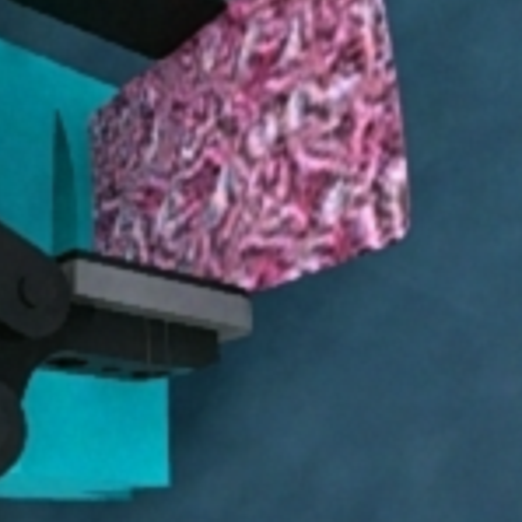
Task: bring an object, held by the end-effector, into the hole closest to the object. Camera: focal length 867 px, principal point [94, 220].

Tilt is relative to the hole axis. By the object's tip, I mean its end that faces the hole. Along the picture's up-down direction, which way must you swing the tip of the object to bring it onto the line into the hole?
Upward

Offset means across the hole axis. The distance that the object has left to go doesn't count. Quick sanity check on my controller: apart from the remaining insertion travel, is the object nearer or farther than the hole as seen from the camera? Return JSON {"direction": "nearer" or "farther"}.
{"direction": "farther"}

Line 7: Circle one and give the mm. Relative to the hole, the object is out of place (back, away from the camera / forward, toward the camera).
Back, away from the camera, 4.4 mm

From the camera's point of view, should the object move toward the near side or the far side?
Toward the near side.

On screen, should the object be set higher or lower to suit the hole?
higher

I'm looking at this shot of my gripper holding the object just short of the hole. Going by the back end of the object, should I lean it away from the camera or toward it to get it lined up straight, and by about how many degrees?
Away from the camera, 7°

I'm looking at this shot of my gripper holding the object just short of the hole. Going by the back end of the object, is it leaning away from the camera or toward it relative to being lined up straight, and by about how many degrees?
Toward the camera, 7°

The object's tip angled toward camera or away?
away
